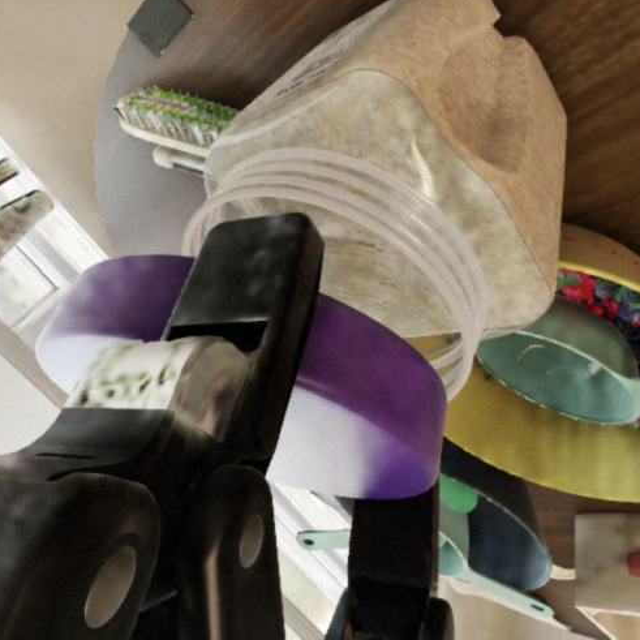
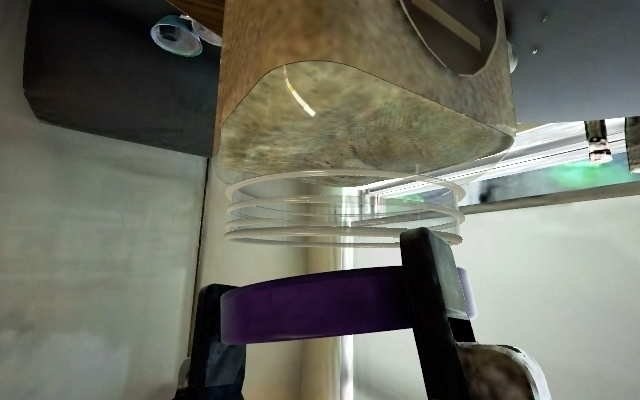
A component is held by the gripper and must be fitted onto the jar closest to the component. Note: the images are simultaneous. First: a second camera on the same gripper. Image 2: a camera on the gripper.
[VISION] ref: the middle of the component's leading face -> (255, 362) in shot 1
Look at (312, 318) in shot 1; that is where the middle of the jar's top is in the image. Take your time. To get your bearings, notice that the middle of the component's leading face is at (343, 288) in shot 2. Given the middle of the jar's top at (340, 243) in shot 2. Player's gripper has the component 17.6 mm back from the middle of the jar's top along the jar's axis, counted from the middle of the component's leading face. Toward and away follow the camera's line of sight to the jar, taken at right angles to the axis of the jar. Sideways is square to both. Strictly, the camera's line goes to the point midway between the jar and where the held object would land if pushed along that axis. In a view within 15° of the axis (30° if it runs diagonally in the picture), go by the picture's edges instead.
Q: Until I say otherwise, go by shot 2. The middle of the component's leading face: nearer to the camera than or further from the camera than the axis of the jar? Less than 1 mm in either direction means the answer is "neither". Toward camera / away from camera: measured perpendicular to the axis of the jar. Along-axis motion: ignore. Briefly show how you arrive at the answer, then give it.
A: Shot 2: leading end at (343, 288), jar at (340, 243)
Shot 1: leading end at (255, 362), jar at (312, 318)
Let g be the gap along the axis, d the offset away from shot 2's camera, and s the offset to the right in shot 2
s ≈ 1.3 mm
In shot 2 it looks 17.9 mm out along the axis: 1.0 g + 0.04 d = 17.9
In shot 1 it looks -7.5 mm across the axis (right is positive): -1.0 d + 0.03 s = -7.5
Solving: g = 17.6 mm, d = 7.5 mm
=> further
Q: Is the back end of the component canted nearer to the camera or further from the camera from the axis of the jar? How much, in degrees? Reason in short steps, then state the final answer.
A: If it were straight, the component would be seen about 95° from end-on
It's seen about 84° from end-on
Its back end leans 95 - 84 = 11° nearer to the camera, so its leading end points further from the camera
=> 11° nearer
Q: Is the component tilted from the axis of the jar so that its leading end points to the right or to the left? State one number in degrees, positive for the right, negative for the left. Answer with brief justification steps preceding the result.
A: Leading end at (343, 288)
10 mm back along its center line: (346, 314)
If it were straight, that would be at (343, 313)
The difference has a component of 3.1 px to the right
At about 2.51 px/mm, that's 3.1 / 2.51 = 1.2 mm
Its back end leans asin(1.2 / 10) = 7° that way, so its leading end points to the left
=> -7
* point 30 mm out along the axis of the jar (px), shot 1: (255, 423)
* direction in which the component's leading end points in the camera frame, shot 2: [-0.09, -0.92, 0.38]
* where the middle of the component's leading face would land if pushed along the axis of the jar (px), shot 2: (343, 244)
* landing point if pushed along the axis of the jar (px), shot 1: (287, 307)
